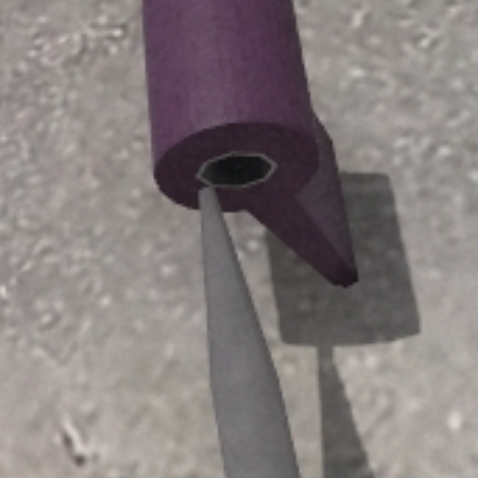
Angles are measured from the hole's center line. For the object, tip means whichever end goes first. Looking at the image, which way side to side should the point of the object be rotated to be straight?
Right
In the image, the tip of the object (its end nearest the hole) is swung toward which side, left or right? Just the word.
left
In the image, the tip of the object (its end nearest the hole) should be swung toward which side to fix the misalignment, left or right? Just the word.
right
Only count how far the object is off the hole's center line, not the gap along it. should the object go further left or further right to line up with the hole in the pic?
further right
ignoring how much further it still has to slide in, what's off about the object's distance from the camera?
it's too far
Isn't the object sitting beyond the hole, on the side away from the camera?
Yes
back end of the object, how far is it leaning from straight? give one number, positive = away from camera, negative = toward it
+9°
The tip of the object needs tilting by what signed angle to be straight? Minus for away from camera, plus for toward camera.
-9°
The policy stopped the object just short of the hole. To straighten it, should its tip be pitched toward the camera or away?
Its tip should be pitched away from the camera.
